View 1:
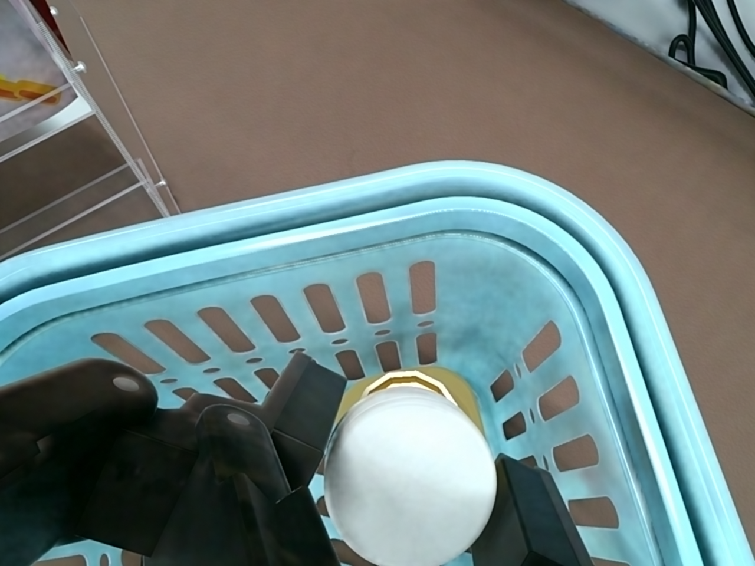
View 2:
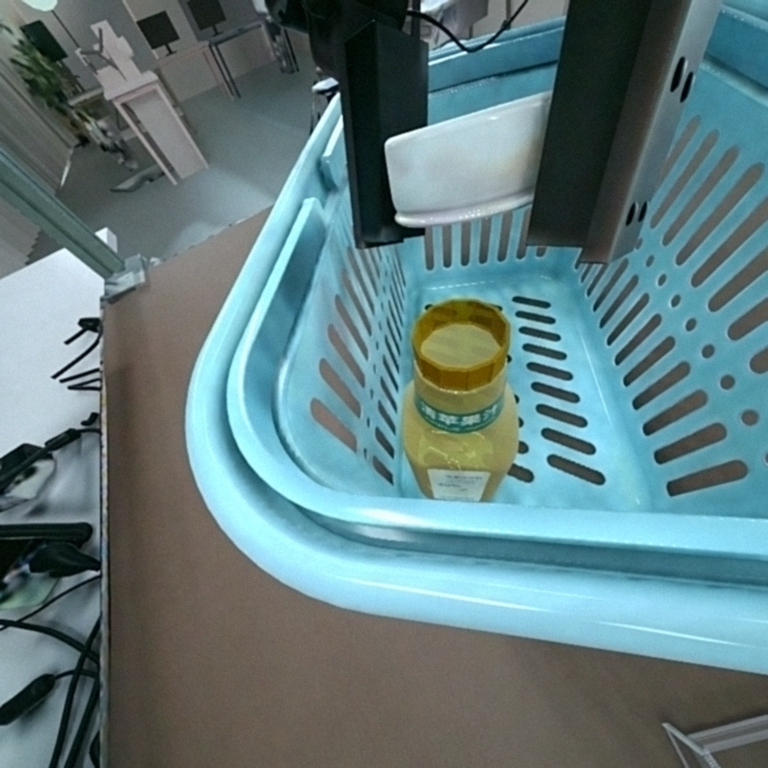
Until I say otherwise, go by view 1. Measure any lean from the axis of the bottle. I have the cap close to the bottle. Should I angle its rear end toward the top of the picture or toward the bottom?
Top

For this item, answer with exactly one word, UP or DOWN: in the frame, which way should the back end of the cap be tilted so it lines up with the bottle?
UP

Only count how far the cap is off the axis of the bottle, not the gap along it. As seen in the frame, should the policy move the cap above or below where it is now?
Above

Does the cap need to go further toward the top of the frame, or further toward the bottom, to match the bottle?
Further toward the top

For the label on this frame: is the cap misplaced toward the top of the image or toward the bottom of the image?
Bottom

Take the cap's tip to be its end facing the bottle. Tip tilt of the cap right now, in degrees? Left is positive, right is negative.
+6.4°

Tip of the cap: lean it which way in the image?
Right
